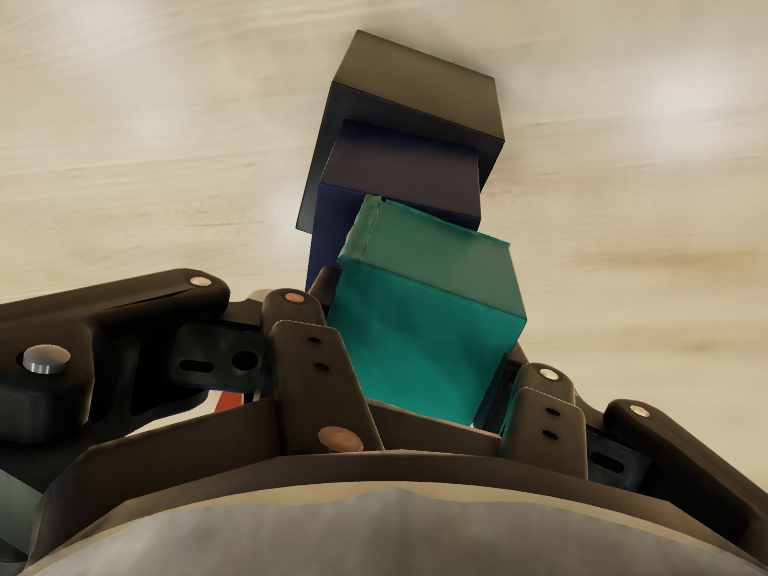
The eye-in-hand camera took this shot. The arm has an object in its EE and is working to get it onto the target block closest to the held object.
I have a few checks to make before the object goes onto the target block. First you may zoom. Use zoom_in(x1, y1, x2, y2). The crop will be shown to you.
zoom_in(240, 70, 620, 450)
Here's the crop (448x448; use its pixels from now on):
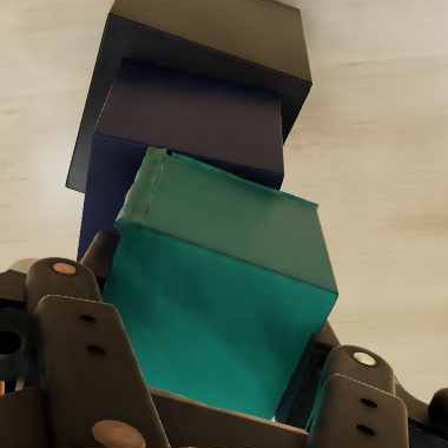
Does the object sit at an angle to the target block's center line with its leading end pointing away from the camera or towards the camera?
away
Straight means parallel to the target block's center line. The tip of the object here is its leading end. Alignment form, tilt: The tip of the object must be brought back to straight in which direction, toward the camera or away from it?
The tip must be brought back 12° toward the camera.
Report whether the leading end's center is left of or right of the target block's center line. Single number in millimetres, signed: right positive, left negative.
+9.6
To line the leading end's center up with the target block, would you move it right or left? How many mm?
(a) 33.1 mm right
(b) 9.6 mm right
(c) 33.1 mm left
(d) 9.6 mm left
d
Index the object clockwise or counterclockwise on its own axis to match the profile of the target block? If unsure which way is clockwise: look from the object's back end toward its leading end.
counterclockwise
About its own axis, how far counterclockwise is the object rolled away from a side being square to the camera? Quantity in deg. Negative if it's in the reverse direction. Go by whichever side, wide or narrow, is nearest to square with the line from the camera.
-14
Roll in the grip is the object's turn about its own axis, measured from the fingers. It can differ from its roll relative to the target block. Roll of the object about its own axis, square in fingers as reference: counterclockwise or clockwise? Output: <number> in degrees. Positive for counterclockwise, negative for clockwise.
-3
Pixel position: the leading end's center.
(204, 248)
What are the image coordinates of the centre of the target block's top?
(171, 231)
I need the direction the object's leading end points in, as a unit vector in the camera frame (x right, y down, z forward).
[0.09, -0.45, 0.89]
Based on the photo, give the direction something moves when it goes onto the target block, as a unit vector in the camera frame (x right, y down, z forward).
[0.10, -0.62, 0.78]
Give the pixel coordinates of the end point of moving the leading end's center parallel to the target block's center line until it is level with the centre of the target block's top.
(206, 236)
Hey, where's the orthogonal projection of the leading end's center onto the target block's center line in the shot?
(169, 243)
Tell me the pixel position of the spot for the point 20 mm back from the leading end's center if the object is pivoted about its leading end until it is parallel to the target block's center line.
(199, 298)
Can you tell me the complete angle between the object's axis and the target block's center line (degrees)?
12°
